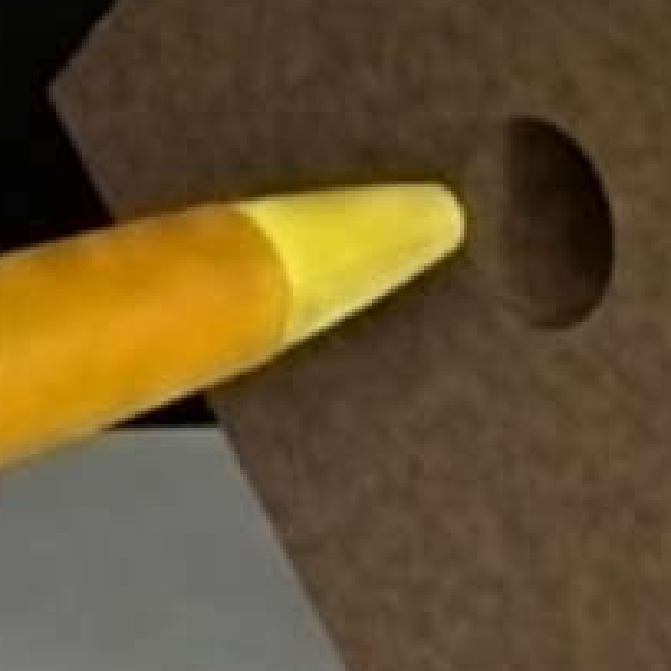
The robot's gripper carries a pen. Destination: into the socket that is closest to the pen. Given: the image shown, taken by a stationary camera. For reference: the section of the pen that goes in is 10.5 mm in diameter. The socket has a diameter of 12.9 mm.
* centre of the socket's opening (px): [536, 224]
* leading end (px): [442, 216]
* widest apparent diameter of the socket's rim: 218 px
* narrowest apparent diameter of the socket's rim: 147 px
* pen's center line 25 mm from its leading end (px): [100, 327]
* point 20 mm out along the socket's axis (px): [276, 286]
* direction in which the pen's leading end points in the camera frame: [0.66, -0.32, 0.68]
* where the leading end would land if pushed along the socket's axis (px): [476, 209]
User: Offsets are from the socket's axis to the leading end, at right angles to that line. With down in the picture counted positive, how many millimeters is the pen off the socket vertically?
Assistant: -1.7 mm
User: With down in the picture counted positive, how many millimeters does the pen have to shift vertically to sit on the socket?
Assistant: 1.7 mm
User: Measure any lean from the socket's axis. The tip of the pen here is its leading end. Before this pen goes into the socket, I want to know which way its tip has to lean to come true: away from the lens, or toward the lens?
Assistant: Away from the lens
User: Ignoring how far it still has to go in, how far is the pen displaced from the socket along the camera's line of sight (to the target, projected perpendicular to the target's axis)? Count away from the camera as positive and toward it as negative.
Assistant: +4.9 mm
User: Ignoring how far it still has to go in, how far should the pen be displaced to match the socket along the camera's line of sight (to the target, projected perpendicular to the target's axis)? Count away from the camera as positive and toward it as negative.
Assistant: -4.9 mm
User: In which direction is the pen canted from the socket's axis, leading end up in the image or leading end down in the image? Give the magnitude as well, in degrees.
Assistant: up, 4.0°
